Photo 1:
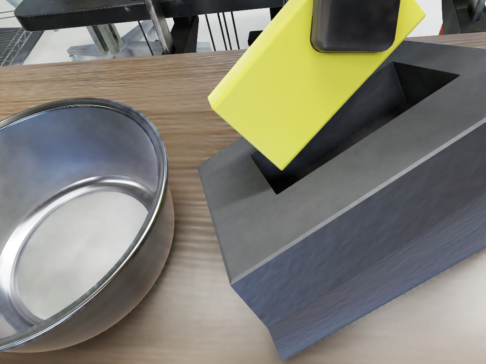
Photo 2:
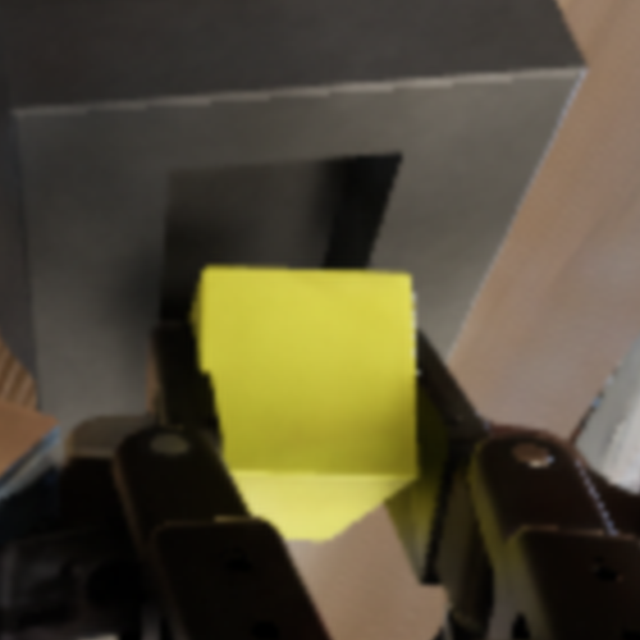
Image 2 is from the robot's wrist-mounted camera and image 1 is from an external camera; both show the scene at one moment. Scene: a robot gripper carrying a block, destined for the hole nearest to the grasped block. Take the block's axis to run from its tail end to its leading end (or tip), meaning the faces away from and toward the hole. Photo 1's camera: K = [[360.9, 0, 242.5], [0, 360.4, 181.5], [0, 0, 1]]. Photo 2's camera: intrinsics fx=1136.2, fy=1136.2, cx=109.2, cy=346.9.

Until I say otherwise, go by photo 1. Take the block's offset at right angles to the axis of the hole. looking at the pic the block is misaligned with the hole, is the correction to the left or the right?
to the left

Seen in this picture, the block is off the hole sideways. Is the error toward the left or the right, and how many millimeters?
Toward the right, 2 mm

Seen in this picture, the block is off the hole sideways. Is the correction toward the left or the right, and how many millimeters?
Toward the left, 2 mm

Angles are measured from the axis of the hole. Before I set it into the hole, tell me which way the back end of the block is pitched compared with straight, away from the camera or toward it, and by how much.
Away from the camera by 2.6°

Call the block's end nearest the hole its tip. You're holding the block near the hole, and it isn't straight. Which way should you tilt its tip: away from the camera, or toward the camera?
away

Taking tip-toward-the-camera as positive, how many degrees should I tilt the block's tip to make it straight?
-2.6 degrees

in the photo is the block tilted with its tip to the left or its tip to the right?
right

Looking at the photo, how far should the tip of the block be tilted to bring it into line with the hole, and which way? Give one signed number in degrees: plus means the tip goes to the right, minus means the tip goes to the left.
-16.9°
